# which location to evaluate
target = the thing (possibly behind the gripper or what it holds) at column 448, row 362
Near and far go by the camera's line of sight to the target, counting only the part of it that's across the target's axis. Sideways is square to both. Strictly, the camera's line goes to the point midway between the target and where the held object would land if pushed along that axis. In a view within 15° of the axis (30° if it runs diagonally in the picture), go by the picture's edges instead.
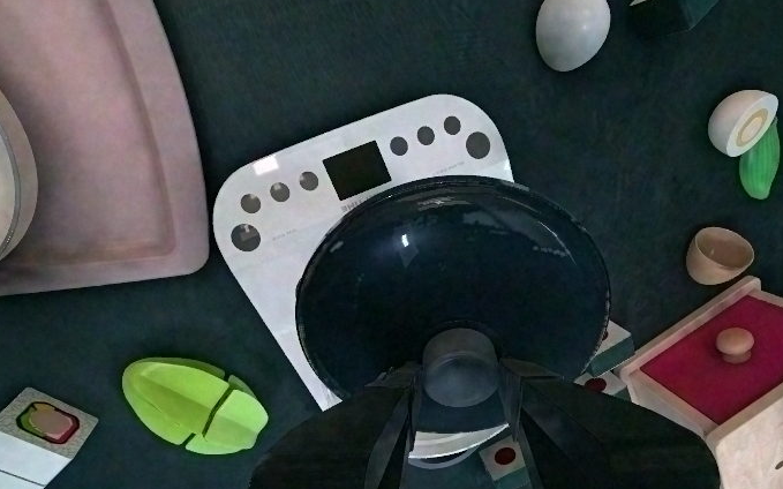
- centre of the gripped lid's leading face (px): (455, 327)
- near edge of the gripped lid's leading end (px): (365, 198)
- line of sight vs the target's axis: 34 degrees
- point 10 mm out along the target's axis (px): (454, 372)
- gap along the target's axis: 26.3 mm
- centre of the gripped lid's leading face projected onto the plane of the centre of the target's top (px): (436, 302)
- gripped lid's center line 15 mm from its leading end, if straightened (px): (468, 344)
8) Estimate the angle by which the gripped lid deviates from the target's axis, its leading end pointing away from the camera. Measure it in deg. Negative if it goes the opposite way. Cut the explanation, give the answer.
-5
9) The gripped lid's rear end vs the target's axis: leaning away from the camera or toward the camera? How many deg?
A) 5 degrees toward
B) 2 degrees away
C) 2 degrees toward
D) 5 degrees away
D
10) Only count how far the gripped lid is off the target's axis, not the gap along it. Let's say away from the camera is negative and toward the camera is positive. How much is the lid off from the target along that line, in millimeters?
+29.3 mm
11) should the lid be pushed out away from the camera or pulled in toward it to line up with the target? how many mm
pushed out away from the camera, 29.3 mm
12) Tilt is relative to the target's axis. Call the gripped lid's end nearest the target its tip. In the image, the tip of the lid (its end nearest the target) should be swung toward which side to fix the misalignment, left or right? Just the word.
left
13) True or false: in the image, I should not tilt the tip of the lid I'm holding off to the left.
False
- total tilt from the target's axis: 19 degrees
